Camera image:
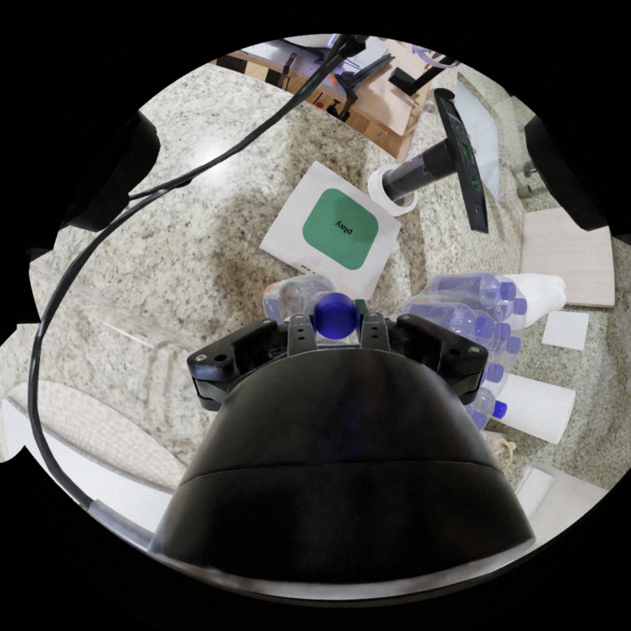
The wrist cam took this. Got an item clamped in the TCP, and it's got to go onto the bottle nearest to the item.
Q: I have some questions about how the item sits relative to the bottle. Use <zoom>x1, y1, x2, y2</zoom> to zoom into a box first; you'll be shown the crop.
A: <zoom>270, 240, 370, 340</zoom>
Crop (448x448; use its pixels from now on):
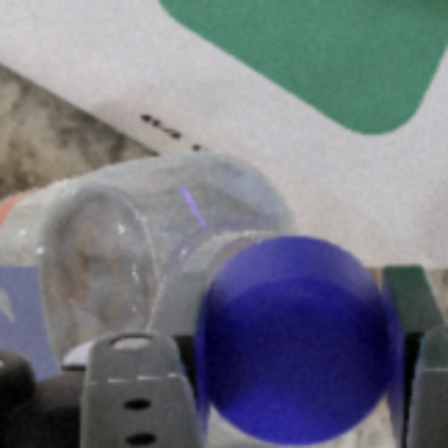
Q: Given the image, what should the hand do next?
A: Swing the item's rear end 28° toward the top of the picture and 20° away from the viewer, pivoting on its leading end. Shift the item 2 mm toward the top of the picture and 1 mm toward the viewer. Then slide it straight on.
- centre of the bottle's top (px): [264, 301]
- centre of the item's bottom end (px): [293, 317]
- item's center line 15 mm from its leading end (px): [295, 361]
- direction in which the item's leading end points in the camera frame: [0.05, -0.49, 0.87]
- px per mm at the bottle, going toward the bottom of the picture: 5.5
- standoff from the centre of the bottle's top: 11 mm
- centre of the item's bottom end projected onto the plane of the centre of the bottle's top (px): [266, 313]
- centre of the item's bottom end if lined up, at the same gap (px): [291, 304]
